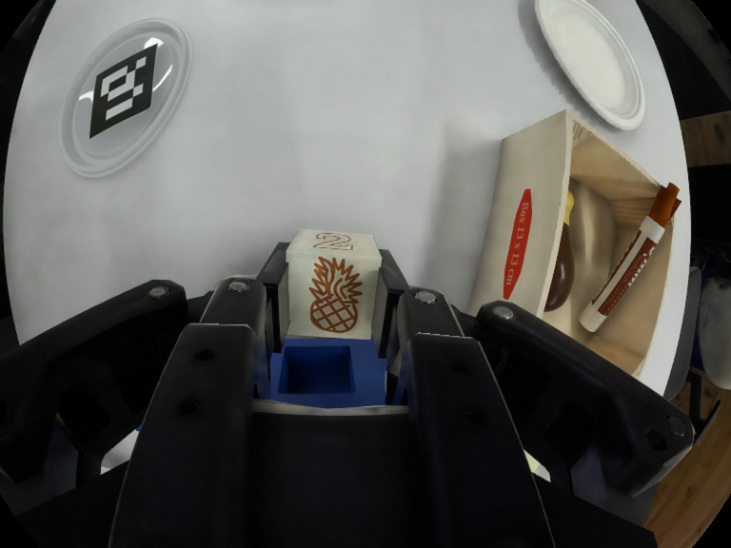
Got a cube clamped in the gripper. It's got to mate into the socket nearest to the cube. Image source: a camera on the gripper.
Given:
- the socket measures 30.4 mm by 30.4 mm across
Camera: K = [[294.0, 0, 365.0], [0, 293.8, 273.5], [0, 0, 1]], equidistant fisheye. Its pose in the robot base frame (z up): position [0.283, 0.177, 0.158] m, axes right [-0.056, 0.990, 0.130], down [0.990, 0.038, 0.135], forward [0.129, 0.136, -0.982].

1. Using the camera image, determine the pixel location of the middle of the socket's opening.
(316, 367)
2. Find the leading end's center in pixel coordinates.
(329, 316)
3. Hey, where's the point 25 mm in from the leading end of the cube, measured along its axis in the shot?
(333, 253)
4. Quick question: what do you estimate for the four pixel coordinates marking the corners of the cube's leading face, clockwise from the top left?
(296, 296), (365, 301), (371, 340), (284, 335)
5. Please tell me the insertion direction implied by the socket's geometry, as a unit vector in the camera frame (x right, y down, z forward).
[-0.04, 0.92, 0.39]
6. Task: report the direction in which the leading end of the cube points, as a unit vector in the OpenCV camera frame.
[-0.11, 0.93, 0.36]
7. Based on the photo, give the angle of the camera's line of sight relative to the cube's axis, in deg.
60°
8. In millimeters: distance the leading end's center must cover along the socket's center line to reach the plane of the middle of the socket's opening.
25.4 mm
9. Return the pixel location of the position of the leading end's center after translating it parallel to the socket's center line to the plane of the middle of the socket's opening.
(330, 366)
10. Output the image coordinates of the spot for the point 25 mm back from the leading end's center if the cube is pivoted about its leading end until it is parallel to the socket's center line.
(329, 253)
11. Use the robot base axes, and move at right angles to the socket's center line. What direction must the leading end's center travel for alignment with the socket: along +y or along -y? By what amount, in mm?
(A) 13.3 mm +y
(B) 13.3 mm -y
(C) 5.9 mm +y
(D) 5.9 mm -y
D
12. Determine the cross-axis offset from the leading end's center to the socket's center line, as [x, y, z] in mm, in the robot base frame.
[0.4, -5.9, 0.5]
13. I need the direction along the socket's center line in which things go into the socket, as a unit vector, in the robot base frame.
[0.96, 0.04, -0.27]
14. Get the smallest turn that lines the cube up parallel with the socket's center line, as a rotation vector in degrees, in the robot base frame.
[1, 2, 4]
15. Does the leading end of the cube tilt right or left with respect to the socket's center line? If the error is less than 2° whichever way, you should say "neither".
left
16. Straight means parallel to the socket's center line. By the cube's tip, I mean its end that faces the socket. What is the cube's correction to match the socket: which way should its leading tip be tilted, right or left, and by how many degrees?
Right, 4 degrees
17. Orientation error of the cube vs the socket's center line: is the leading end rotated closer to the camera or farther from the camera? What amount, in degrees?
closer, 2°
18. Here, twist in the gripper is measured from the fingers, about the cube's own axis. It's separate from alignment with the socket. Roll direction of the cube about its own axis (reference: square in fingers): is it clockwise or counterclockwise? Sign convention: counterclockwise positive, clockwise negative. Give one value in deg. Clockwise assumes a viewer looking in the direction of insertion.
-1
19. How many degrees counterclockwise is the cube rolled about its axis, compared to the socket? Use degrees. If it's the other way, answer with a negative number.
-3
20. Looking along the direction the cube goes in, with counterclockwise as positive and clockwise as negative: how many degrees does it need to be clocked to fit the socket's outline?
3°
